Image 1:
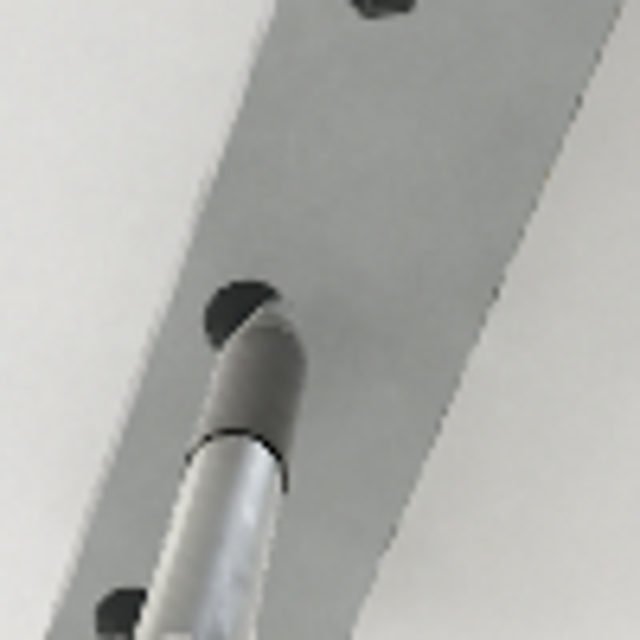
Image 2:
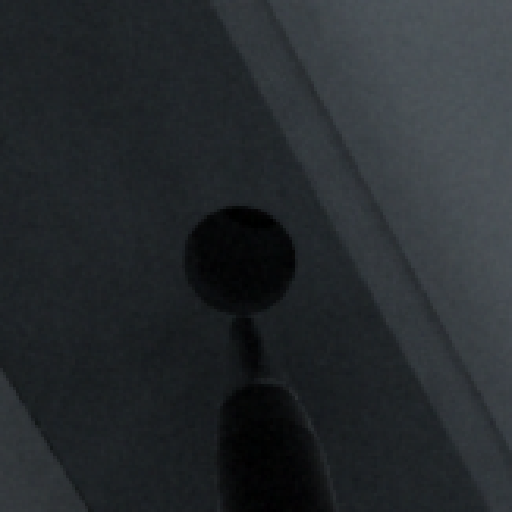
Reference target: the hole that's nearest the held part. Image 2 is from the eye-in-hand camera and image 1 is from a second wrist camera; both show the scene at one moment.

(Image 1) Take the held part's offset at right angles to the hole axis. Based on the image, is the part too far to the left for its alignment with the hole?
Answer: No
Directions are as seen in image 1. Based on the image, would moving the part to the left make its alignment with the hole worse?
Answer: No
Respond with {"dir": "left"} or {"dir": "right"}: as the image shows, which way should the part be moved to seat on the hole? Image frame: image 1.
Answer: {"dir": "left"}
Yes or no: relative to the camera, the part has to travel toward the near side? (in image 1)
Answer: No
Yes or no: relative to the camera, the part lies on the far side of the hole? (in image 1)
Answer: No
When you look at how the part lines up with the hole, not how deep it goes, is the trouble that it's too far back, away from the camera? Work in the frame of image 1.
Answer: No
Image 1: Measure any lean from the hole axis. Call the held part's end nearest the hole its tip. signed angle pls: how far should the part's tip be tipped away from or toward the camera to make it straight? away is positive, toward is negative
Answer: -11.0°
